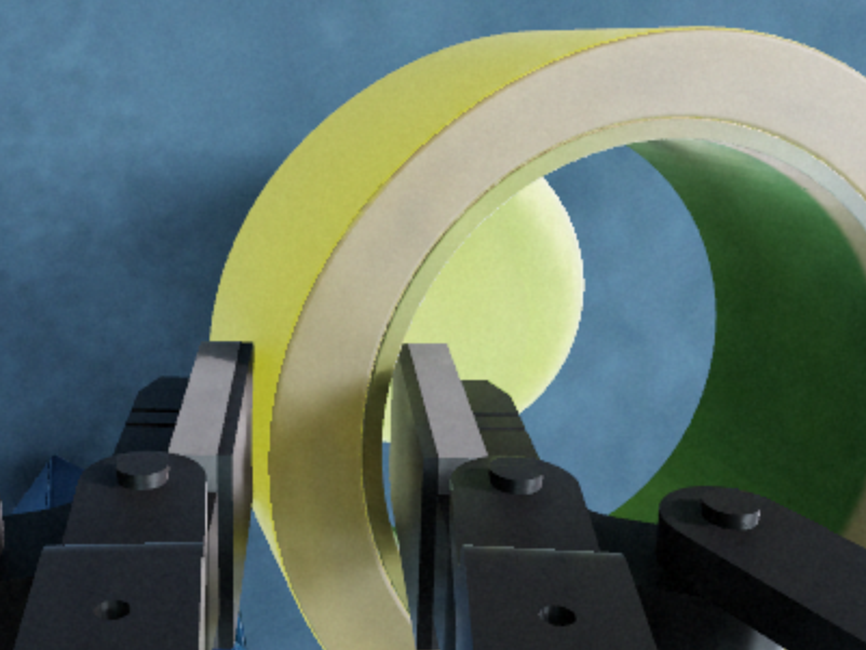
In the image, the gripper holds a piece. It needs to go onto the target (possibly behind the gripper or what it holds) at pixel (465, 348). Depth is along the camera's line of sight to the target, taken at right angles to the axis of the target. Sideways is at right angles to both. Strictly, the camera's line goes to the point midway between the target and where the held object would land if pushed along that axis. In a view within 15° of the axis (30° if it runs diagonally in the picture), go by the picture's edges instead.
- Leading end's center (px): (514, 336)
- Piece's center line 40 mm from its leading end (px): (628, 405)
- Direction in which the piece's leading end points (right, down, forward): [-0.22, -0.14, 0.97]
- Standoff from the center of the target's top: 9.5 mm
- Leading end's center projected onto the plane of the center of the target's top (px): (496, 314)
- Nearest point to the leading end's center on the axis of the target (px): (482, 372)
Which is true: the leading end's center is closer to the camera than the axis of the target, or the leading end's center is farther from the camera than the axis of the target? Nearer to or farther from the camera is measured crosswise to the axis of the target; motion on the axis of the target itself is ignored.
Closer
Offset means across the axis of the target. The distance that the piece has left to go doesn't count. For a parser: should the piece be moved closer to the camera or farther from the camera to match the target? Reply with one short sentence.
It should be moved farther from the camera.
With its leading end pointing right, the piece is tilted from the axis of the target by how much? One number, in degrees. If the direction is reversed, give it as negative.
-8
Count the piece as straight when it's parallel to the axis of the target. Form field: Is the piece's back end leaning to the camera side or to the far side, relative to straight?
The back end leans 6° to the camera side.
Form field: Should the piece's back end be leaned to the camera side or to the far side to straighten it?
The back end should be leaned 6° to the far side.
